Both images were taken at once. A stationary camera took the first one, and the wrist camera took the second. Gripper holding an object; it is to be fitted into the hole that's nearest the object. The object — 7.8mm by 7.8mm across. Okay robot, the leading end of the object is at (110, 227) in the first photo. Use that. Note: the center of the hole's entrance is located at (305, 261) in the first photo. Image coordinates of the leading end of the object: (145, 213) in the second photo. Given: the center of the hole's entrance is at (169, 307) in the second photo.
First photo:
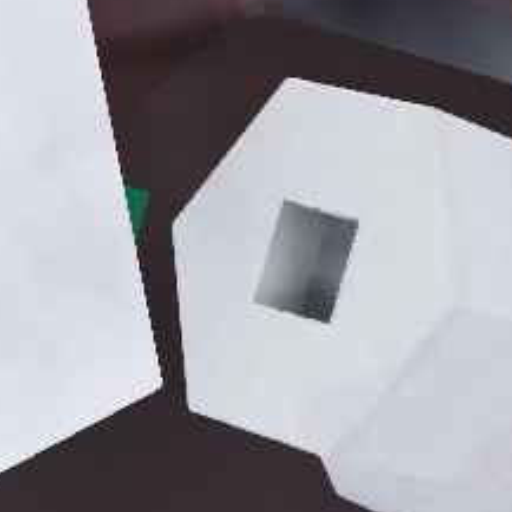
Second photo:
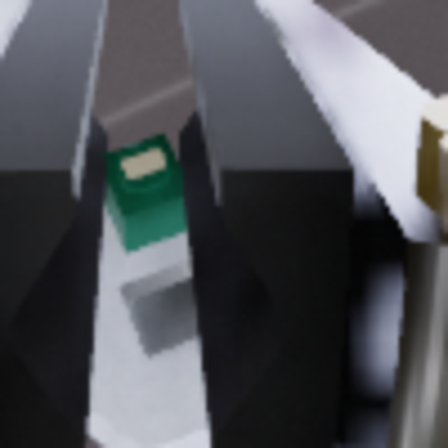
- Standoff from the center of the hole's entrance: 28 mm
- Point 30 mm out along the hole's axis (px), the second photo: (167, 215)
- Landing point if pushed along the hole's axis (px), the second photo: (151, 297)

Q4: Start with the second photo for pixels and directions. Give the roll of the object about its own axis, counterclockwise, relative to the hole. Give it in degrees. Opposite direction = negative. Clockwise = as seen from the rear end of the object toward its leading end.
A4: 0
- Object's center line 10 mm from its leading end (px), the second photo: (144, 172)
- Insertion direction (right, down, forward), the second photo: [0.02, 0.29, 0.96]

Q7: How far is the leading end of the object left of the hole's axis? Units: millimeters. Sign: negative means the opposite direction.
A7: 2

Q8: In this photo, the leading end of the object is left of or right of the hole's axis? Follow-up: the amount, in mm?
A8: Left, 2 mm

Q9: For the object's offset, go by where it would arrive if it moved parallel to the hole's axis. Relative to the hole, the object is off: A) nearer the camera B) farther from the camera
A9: B

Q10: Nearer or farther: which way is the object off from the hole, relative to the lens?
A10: Farther
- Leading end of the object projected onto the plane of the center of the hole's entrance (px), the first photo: (311, 286)
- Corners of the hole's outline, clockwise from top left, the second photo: (117, 286), (192, 258), (222, 328), (146, 357)

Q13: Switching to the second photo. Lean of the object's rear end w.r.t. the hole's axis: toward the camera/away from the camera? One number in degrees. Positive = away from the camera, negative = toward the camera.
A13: 1
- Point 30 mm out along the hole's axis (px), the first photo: (85, 194)
